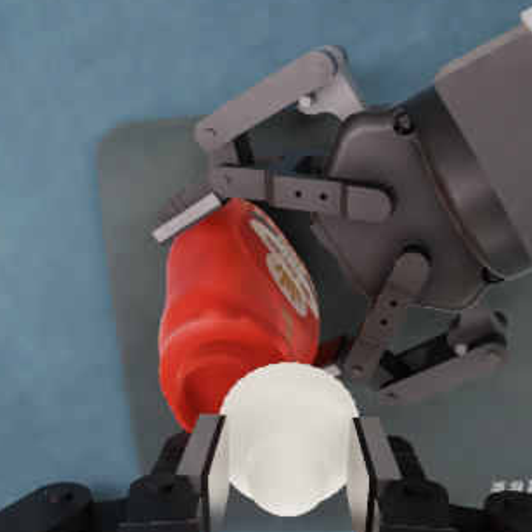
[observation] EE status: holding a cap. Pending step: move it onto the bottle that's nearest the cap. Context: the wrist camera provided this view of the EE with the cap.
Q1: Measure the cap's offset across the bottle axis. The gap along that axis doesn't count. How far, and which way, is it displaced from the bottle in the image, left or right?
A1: 19.5 mm right

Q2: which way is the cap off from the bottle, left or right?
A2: right

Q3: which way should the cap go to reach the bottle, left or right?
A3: left
